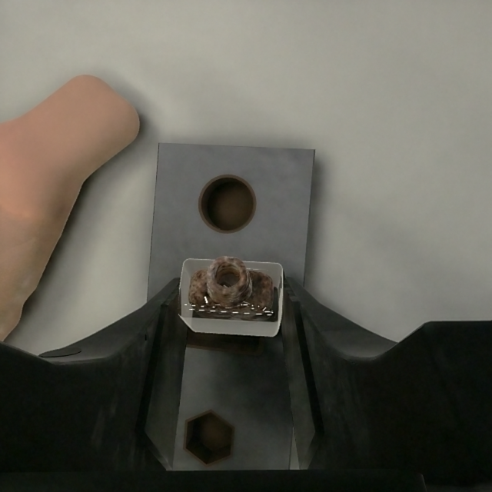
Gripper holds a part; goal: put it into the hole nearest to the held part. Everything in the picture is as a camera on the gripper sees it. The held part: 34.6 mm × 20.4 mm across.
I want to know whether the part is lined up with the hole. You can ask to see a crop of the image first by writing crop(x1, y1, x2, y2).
crop(130, 150, 380, 400)
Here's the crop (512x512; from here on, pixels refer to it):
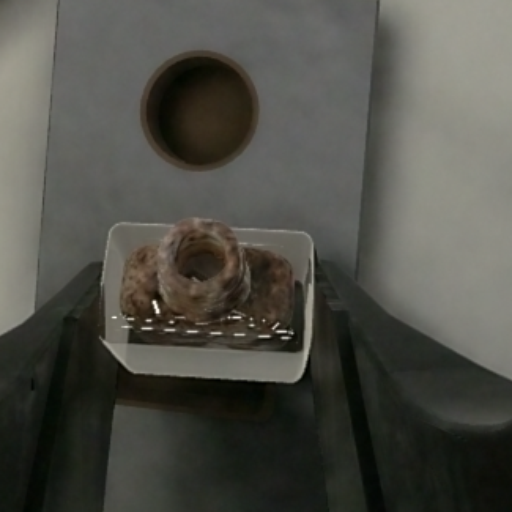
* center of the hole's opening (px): (180, 351)
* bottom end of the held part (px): (217, 327)
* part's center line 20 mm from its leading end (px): (210, 301)
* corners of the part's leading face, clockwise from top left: (136, 274), (305, 283), (302, 384), (125, 373)
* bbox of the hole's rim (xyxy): [91, 289, 272, 416]
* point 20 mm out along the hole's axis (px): (157, 372)
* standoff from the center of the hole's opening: 8.3 mm
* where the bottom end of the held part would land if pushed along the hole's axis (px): (223, 321)

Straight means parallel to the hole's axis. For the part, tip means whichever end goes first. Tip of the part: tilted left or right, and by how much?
Left by 6°

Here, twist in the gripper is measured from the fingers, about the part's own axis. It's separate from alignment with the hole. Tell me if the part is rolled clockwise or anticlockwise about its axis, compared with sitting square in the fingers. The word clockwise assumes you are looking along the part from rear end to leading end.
clockwise

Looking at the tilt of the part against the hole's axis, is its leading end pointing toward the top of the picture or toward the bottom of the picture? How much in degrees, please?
23 degrees down

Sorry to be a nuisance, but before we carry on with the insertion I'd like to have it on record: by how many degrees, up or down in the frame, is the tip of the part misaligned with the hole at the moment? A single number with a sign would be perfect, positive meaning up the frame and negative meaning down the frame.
-23°

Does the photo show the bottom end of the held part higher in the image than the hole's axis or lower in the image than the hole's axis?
higher

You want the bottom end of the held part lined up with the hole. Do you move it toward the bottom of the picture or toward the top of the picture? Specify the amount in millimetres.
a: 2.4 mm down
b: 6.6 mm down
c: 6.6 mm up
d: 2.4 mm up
b

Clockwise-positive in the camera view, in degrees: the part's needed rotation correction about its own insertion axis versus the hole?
3°

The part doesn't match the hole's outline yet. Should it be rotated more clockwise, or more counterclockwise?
It should be rotated more clockwise.
